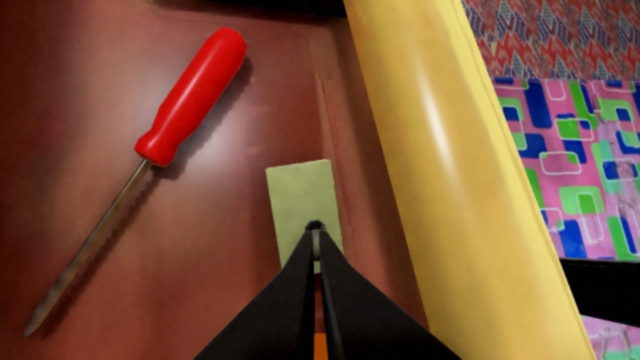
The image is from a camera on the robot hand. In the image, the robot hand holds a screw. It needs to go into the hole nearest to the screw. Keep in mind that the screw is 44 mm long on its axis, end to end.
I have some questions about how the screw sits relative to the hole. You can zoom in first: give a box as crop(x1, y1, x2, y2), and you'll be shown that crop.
crop(270, 180, 370, 280)
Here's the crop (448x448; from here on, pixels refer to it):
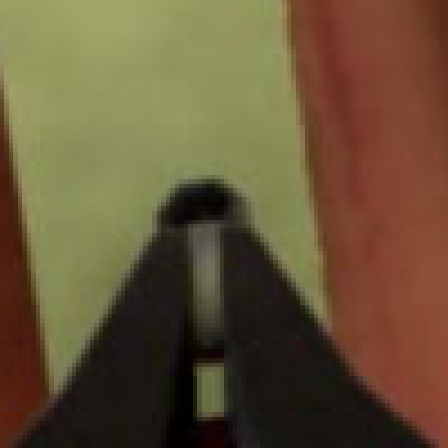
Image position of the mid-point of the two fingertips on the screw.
x=205, y=281
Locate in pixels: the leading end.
x=206, y=254
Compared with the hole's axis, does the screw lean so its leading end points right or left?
Right
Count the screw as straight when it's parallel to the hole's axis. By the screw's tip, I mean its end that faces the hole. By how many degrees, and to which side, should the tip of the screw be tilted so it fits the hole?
3° to the left
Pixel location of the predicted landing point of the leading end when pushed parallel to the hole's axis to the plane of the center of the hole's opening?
x=206, y=252
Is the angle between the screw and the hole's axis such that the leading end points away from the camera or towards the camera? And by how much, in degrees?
8° away
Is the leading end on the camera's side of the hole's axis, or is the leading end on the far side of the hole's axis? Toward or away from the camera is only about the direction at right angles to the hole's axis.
Far side
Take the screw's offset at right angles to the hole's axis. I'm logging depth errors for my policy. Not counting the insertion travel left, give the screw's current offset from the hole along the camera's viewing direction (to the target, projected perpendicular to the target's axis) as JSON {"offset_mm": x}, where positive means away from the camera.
{"offset_mm": 2.9}
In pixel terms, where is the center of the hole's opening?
x=204, y=226
